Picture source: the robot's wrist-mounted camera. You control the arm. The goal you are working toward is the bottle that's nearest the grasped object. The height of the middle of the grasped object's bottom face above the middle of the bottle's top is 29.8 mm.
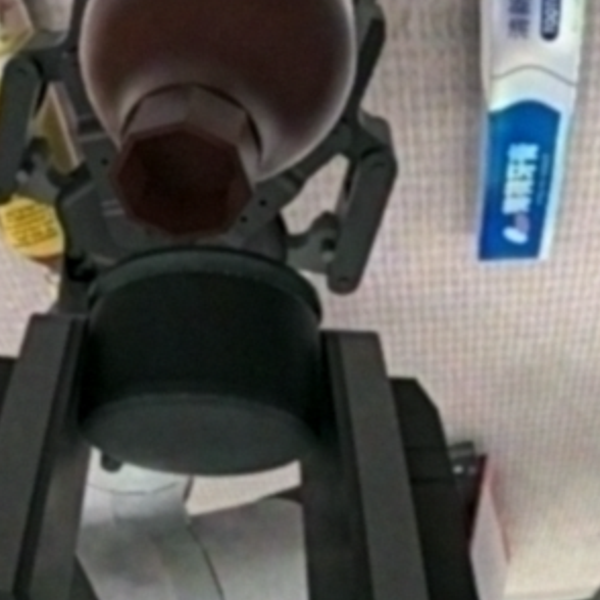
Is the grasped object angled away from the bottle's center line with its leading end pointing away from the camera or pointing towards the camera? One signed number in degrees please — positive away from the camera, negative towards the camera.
-15
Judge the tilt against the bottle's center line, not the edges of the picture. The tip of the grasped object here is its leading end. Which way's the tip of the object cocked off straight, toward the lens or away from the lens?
Toward
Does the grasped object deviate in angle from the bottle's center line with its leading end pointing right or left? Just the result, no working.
Left
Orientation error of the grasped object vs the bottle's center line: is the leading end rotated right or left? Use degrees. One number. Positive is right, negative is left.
-6
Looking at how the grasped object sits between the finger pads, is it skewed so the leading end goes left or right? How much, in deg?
Right, 1°
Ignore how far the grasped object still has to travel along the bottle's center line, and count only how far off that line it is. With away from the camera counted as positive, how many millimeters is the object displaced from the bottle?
-2.6 mm
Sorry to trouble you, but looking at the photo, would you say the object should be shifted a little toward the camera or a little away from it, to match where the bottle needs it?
away
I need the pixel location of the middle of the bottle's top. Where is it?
(179, 184)
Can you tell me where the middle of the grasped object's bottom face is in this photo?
(205, 311)
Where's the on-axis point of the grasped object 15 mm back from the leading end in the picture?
(199, 421)
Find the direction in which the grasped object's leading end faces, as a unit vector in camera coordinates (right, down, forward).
[0.07, -0.86, 0.51]
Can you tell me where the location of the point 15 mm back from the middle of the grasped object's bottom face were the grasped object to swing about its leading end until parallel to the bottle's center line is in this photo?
(190, 403)
